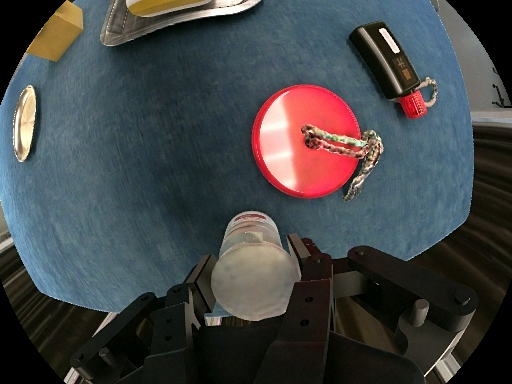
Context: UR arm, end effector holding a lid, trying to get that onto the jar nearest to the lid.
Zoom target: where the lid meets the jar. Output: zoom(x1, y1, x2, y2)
zoom(190, 190, 330, 330)
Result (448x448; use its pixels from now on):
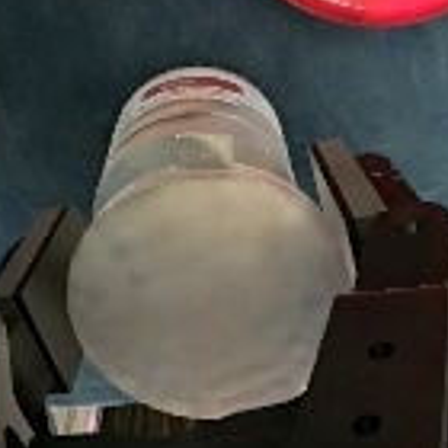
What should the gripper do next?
Tilt the lid's tail end 3° to the right and 14° away from the viewer, pivoting on its leading end. Move the lid 0.003 m to the left and 0.002 m away from the viewer. Then guide it straight on.
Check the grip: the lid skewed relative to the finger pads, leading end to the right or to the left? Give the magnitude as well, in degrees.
0°
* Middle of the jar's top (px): (197, 225)
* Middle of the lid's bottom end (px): (211, 287)
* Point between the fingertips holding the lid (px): (201, 225)
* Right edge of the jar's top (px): (303, 223)
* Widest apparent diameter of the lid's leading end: 266 px
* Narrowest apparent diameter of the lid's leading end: 230 px
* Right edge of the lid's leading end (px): (345, 284)
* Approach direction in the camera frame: [-0.01, -0.24, 0.97]
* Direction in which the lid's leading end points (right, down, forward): [0.04, 0.00, 1.00]
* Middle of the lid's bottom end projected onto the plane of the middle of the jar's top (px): (209, 219)
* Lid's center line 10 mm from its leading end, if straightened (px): (212, 322)
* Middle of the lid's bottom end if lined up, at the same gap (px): (196, 293)
